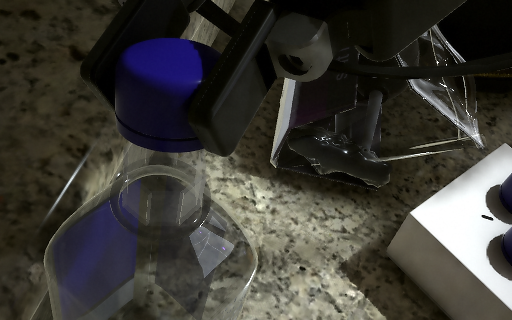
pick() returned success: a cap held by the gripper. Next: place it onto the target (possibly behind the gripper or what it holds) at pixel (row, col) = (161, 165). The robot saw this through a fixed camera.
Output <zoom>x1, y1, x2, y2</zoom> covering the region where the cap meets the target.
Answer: <zoom>20, 0, 260, 240</zoom>
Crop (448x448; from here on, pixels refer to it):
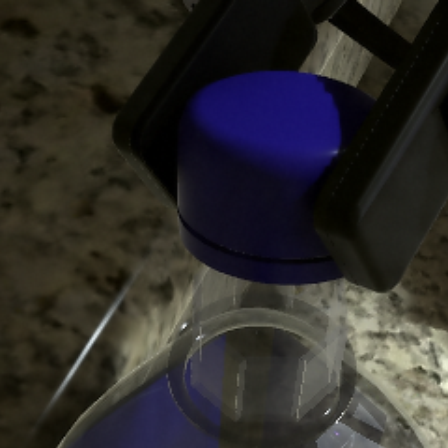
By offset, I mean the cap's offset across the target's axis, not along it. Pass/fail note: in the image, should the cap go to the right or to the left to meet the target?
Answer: To the left
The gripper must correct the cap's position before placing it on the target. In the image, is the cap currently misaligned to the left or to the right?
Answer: To the right
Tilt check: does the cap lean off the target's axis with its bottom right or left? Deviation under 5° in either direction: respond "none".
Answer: none
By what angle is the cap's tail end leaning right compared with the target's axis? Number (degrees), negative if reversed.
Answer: -4
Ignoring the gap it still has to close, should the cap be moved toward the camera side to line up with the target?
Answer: Yes
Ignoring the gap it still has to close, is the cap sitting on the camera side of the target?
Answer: No
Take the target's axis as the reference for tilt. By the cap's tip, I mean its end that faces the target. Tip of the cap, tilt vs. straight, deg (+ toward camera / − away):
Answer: 18°
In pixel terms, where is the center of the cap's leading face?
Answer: (284, 229)
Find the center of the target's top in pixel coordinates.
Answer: (271, 301)
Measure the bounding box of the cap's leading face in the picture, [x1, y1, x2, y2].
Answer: [178, 180, 386, 285]
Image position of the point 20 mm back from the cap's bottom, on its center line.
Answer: (289, 104)
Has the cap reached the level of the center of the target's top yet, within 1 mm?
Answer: No
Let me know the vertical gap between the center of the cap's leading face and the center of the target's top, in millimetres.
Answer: 14.0 mm
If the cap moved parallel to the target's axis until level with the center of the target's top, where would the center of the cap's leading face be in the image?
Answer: (277, 287)
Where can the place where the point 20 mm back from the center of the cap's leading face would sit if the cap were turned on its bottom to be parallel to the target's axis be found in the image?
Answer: (295, 131)
